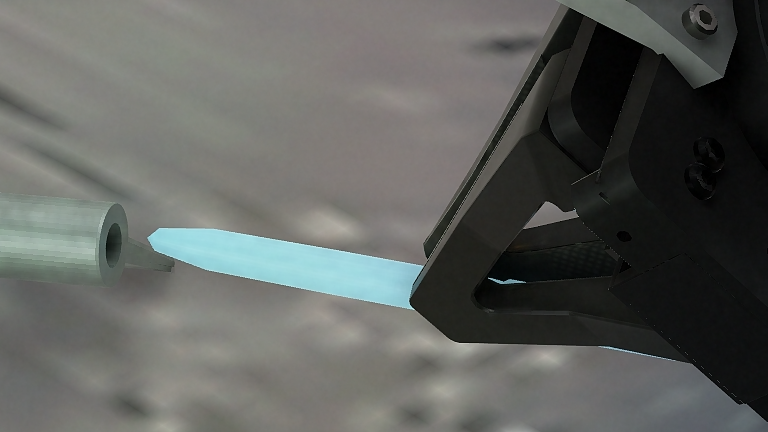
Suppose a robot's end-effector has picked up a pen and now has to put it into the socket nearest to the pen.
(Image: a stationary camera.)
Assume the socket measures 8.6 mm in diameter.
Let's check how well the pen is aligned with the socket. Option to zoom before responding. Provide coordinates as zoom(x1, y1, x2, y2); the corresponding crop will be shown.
zoom(0, 110, 240, 350)
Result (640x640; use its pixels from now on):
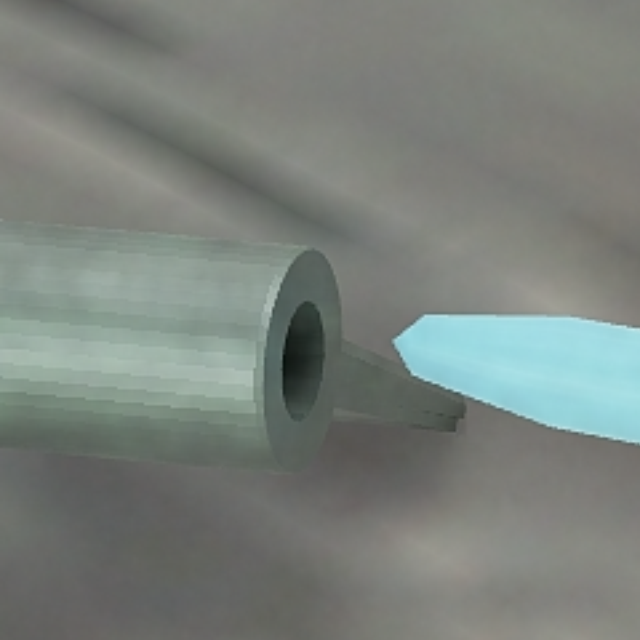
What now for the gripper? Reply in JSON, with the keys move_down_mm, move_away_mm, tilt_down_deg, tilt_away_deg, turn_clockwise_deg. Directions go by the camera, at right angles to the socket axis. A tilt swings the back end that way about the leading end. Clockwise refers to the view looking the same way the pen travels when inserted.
{"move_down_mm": 2.0, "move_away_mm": -3.9, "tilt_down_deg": -5, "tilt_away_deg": -1, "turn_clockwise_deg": 0}
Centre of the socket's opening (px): (303, 361)
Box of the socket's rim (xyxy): [281, 301, 324, 421]
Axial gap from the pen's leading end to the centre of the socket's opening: 5.3 mm
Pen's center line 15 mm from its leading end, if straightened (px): (589, 358)
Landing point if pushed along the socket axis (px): (324, 334)
